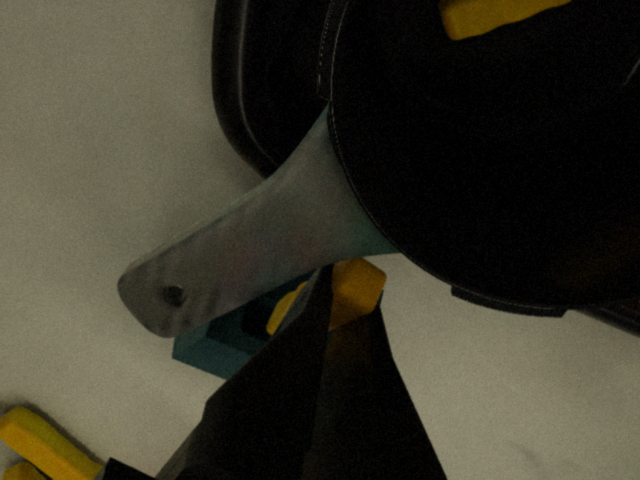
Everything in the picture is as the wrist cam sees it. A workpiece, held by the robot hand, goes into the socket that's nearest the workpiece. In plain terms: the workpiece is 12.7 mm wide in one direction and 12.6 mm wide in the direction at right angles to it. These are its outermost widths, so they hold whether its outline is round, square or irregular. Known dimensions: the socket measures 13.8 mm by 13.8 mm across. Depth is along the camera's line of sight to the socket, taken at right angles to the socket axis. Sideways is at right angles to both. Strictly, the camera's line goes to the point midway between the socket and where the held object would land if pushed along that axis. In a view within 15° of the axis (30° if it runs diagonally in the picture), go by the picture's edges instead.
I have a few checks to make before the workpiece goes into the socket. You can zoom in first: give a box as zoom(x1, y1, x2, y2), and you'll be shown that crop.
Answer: zoom(220, 250, 370, 400)
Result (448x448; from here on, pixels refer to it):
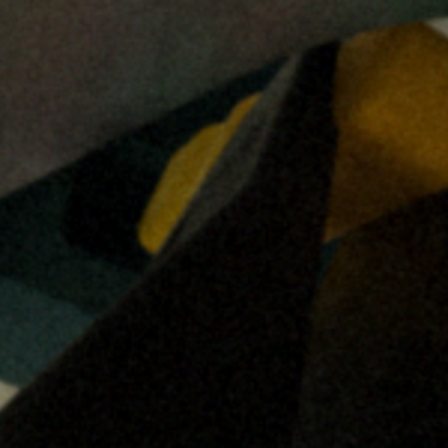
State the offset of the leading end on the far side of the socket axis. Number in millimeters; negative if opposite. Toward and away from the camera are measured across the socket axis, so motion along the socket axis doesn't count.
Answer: 4
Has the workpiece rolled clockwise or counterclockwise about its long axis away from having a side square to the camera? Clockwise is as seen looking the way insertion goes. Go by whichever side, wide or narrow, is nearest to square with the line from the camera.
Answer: Counterclockwise
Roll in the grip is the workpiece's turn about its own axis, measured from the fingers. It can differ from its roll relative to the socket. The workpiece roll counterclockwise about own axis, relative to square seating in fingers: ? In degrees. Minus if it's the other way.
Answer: -2
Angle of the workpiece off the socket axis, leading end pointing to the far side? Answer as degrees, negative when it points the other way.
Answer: 0
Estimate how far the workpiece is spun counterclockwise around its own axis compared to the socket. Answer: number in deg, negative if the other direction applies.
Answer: -8
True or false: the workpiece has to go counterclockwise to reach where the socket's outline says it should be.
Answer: True.
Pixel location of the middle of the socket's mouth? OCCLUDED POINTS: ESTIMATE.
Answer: (134, 203)
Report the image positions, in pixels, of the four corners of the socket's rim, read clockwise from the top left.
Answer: (95, 119), (210, 170), (173, 288), (55, 238)
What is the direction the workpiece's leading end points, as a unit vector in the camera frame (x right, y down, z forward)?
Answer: [-0.43, 0.30, 0.85]
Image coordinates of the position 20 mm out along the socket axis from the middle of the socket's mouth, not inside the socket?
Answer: (211, 158)
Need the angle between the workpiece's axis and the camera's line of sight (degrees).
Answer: 26
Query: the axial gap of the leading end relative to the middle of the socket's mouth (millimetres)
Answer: 2
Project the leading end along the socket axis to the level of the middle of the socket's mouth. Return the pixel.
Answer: (182, 226)
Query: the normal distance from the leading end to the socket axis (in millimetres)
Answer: 6
